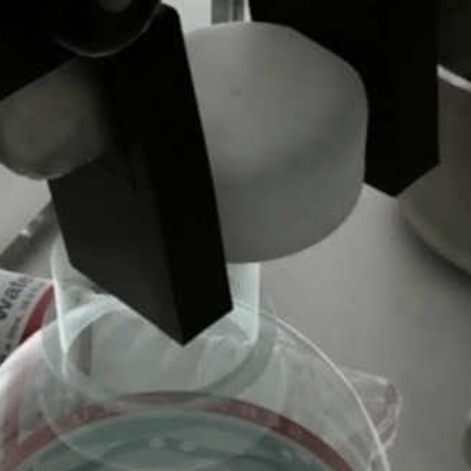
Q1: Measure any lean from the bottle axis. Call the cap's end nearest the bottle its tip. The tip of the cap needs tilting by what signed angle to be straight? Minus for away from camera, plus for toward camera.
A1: +8°
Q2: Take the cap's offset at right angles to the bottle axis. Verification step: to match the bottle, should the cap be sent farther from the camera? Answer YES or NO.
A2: NO
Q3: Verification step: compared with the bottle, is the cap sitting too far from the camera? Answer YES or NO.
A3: YES
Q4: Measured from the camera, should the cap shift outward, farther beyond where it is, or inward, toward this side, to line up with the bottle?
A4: Inward
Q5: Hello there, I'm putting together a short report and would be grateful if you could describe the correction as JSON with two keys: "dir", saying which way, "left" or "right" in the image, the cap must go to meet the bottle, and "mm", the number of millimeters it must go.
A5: {"dir": "left", "mm": 9.7}
